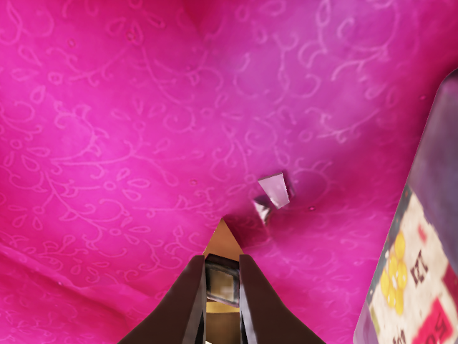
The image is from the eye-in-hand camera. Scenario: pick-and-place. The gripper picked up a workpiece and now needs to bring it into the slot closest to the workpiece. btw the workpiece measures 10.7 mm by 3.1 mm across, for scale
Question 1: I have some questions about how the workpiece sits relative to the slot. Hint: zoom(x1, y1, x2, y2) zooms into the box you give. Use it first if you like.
zoom(180, 230, 280, 330)
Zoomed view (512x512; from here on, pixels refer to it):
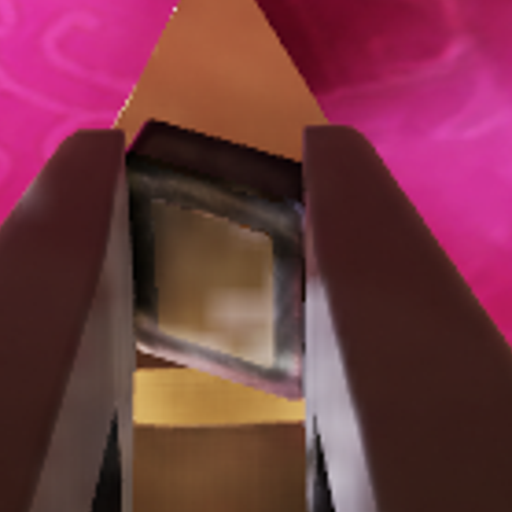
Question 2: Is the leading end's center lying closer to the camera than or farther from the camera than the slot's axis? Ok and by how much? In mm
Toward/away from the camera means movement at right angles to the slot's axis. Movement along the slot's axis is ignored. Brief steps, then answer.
Leading end at [227, 360], slot at [231, 394]
Gap along the axis ≈ 2.2 mm
Pushed straight in, it lands at [227, 384]
Its miss has a component of 10.3 px farther from the camera
Scale that way ≈ 14.59 px/mm
Offset = 10.3 / 14.59 = 0.7 mm
So: 0.7 mm farther
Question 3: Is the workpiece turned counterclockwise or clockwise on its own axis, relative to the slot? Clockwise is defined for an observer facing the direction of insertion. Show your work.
Across its leading end, its midline runs from [141, 331] to [315, 388]
Matched to the slot, that would run from [132, 363] to [321, 356]
So it's rolled about 25° clockwise
So: clockwise
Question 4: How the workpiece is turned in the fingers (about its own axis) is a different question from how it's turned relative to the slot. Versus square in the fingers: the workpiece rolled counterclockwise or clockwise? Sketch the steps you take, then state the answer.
Across its leading end, its midline runs from [141, 331] to [315, 388]
Square in the fingers, that would run from [132, 361] to [321, 358]
So it's rolled about 23° clockwise
So: clockwise
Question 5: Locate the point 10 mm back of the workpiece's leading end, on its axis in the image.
[223, 236]
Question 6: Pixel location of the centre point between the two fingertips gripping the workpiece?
[216, 213]
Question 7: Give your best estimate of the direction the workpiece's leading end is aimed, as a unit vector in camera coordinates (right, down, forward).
[0.01, 0.84, 0.55]
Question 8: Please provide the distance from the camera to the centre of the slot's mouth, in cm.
12.7 cm
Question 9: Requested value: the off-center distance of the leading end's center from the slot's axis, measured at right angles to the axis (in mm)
0.7
